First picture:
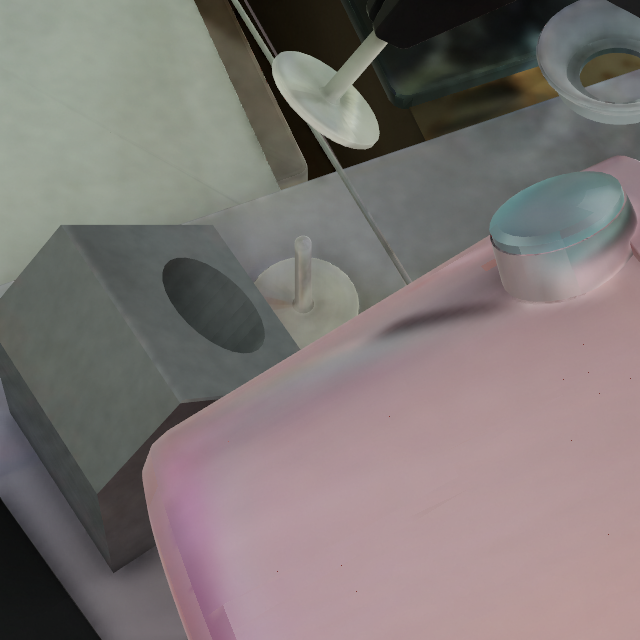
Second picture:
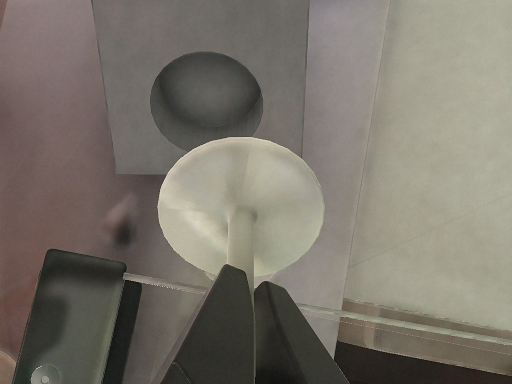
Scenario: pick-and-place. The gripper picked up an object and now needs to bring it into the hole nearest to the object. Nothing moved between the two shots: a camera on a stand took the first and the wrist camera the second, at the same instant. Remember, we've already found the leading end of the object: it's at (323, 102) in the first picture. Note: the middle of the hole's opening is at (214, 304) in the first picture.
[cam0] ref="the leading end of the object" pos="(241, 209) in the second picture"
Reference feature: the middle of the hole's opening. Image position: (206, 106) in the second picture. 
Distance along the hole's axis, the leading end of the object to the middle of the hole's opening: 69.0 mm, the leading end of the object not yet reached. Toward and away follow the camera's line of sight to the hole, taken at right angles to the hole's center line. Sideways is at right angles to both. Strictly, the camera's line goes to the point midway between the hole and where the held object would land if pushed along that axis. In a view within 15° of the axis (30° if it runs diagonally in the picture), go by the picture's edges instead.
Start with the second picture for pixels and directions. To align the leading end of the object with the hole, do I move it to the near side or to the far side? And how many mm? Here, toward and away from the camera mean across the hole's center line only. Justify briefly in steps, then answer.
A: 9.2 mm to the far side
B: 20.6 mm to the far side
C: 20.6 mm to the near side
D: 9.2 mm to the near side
The second picture: leading end at (241, 209), hole at (206, 106)
The first picture: leading end at (323, 102), hole at (214, 304)
Let g be the gap along the axis, d the offset away from the second picture's camera, and s the offset to the right in the second picture
s ≈ 11.1 mm
In the second picture it looks 20.2 mm out along the axis: 0.42 g + 0.9 d - 0.06 s = 20.2
In the first picture it looks 59.5 mm out along the axis: 0.87 g + 0.41 d + 0.26 s = 59.5
Solving: g = 69.4 mm, d = -9.2 mm
Answer: A
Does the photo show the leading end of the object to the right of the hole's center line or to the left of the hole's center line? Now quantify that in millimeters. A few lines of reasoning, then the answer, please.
Leading end at (241, 209), hole at (206, 106)
Gap along the axis ≈ 69.0 mm
Pushed straight in, it lands at (245, 82)
Its miss has a component of 35.9 px right
Scale that way ≈ 3.23 px/mm
Offset = 35.9 / 3.23 = 11.1 mm
Answer: right, 11.1 mm
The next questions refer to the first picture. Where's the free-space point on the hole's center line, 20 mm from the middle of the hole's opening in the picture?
(256, 258)
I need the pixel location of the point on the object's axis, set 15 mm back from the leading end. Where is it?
(357, 63)
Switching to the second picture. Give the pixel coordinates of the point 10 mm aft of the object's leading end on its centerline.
(240, 237)
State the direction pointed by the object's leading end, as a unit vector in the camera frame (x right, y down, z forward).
[-0.01, -0.54, 0.84]
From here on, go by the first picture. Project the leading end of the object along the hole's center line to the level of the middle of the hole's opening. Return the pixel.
(174, 273)
